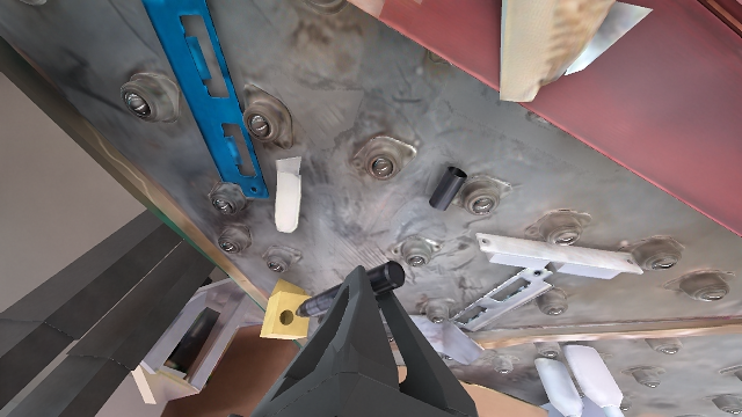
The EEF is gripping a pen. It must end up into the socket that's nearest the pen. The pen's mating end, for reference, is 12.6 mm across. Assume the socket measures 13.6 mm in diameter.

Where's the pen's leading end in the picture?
[296, 313]
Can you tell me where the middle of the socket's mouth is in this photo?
[286, 317]
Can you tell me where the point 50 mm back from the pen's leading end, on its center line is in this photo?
[320, 303]
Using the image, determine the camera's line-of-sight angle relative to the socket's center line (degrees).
20.0 deg
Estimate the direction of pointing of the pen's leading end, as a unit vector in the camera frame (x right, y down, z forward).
[-0.58, 0.45, 0.68]
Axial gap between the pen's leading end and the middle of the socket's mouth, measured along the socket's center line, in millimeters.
Unclear at this size: about 11 to 38 mm. A closer look would settle it.
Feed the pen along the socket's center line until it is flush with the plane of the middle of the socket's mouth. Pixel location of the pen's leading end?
[289, 316]
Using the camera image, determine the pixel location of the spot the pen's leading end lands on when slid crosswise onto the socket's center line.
[293, 314]
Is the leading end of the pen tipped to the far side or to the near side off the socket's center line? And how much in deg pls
Far side, 0.4 deg
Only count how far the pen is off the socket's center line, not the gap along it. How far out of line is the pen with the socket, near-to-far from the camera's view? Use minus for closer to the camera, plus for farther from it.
+3.2 mm
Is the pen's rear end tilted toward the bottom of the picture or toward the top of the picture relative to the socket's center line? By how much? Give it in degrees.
Up, 0.2 deg
